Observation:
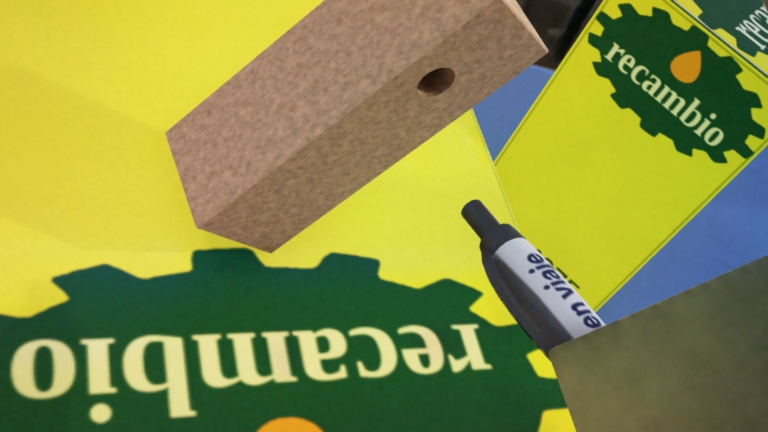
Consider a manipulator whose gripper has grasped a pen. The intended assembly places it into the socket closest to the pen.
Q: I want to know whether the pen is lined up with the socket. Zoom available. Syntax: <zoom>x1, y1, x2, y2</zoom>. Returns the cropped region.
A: <zoom>260, 0, 600, 340</zoom>
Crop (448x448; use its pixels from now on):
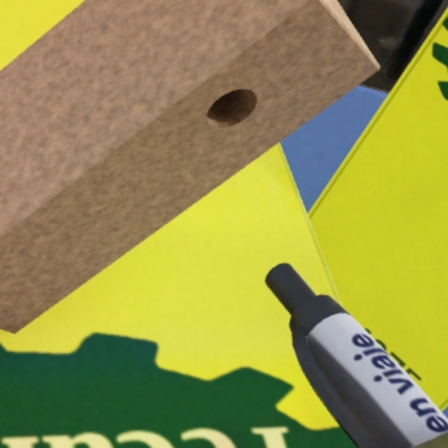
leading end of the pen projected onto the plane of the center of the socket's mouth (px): [209, 144]
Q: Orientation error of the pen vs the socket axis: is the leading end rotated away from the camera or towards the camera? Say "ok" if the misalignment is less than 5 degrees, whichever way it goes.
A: away
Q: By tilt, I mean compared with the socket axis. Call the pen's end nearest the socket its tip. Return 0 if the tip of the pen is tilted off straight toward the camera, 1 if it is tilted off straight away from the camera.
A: 1
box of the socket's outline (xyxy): [206, 89, 257, 127]
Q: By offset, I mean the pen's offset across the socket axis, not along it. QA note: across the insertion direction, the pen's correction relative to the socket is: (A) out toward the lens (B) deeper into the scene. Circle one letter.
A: A
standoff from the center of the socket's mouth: 28.8 mm
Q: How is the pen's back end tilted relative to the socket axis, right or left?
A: right
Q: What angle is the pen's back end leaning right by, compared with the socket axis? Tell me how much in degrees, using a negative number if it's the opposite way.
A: +10
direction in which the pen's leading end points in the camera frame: [-0.46, -0.63, 0.63]
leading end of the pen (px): [278, 275]
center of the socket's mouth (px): [232, 108]
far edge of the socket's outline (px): [239, 122]
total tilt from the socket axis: 14 degrees
